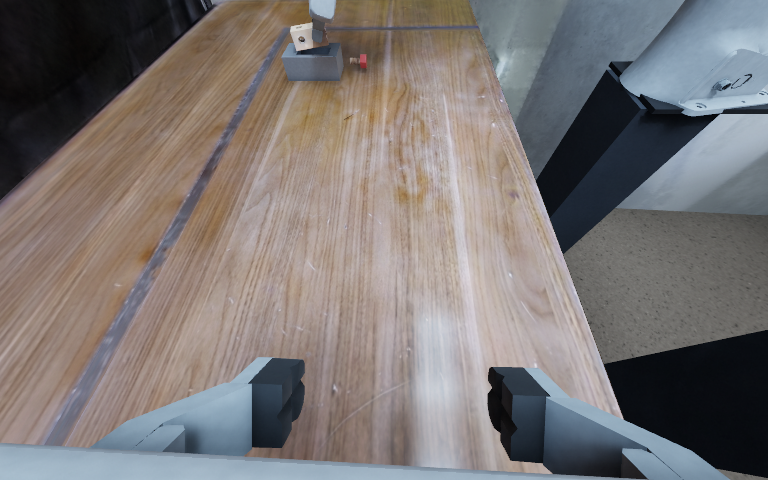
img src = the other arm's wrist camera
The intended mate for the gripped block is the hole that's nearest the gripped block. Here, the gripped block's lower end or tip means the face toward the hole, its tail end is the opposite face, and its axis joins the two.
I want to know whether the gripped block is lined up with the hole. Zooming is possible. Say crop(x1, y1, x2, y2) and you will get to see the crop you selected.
crop(260, 0, 360, 100)
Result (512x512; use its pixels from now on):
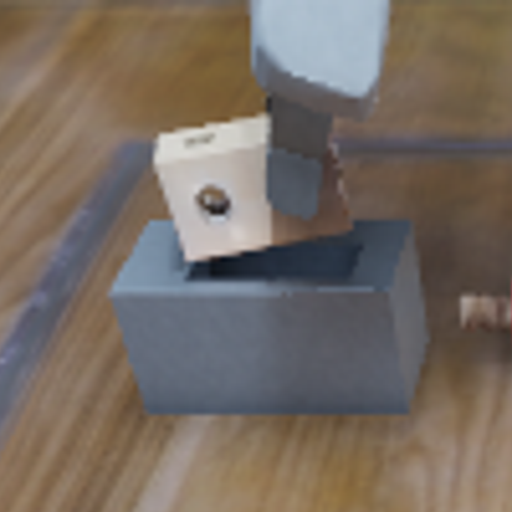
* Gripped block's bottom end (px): (268, 233)
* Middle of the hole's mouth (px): (275, 261)
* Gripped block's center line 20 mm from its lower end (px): (250, 167)
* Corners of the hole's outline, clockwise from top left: (203, 243), (363, 243), (350, 279), (185, 280)
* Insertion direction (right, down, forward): [0.02, 0.54, 0.84]
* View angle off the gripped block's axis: 73.9°
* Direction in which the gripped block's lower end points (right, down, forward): [0.10, 0.58, 0.81]
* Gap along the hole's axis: 8.2 mm
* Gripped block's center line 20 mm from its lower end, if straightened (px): (254, 167)
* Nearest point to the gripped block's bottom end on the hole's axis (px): (269, 235)
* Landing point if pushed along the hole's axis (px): (274, 258)
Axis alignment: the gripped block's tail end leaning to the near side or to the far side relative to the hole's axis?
Far side
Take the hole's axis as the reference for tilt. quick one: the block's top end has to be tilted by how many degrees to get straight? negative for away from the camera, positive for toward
+3.5°
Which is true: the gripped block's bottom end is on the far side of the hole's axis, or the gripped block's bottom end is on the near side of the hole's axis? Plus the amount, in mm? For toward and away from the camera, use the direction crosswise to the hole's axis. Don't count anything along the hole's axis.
Unclear from this view: somewhere between 7.0 mm to the near side and 11.0 mm to the far side. A closer look or another angle would help.
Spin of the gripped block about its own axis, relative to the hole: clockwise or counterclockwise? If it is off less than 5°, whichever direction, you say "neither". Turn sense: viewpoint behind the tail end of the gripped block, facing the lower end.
Counterclockwise
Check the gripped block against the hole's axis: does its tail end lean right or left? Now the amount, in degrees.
3.9° left
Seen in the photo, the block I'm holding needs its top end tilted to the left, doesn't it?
No
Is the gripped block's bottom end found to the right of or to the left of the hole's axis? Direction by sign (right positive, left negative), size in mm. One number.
-0.2
